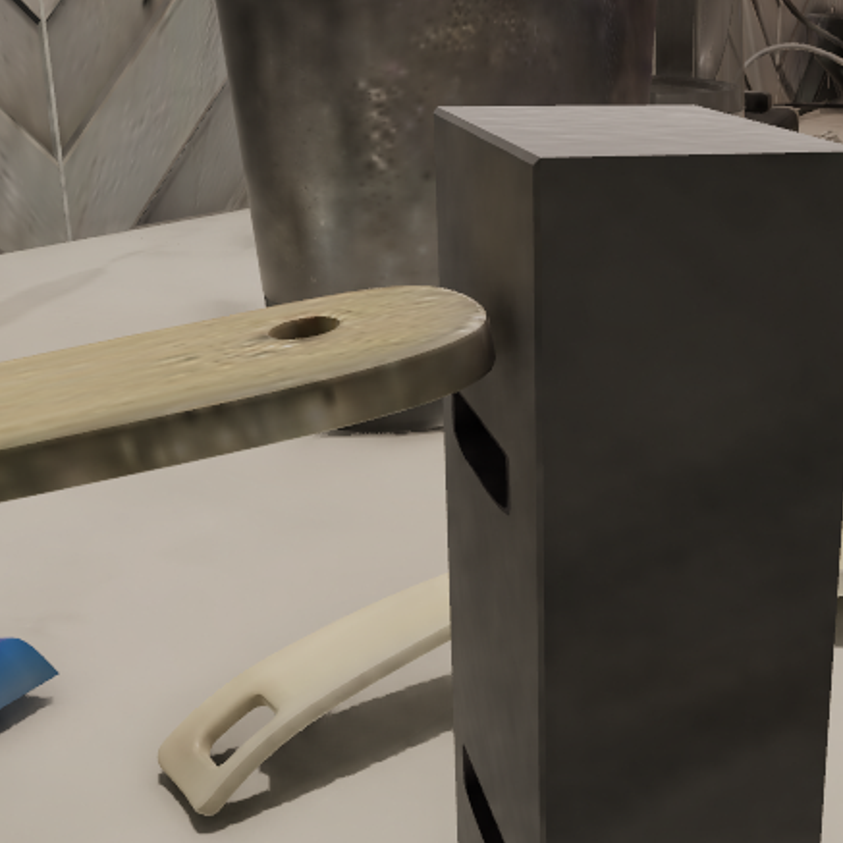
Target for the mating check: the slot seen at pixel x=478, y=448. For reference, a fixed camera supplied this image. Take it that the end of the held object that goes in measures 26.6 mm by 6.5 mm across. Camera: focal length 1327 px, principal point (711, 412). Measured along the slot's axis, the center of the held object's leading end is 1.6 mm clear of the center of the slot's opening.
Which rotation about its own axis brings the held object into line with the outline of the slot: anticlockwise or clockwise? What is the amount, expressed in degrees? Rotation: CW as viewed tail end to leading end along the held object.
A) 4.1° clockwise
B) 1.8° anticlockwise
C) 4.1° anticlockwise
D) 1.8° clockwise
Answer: B

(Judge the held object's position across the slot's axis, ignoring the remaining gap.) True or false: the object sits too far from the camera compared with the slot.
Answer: False

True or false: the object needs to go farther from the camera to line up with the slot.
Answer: True

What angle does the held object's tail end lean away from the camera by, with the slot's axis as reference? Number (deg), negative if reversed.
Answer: -0.8

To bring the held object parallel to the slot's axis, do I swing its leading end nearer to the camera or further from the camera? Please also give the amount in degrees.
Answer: Nearer, 0.8°

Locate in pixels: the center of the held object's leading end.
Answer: (483, 325)

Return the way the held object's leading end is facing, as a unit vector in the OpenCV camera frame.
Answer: [0.89, -0.25, 0.37]

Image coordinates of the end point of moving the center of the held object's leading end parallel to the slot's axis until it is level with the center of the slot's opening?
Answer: (498, 324)

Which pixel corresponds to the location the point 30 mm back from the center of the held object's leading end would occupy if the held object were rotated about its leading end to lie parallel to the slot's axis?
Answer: (186, 345)

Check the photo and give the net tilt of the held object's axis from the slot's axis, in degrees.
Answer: 9.0°
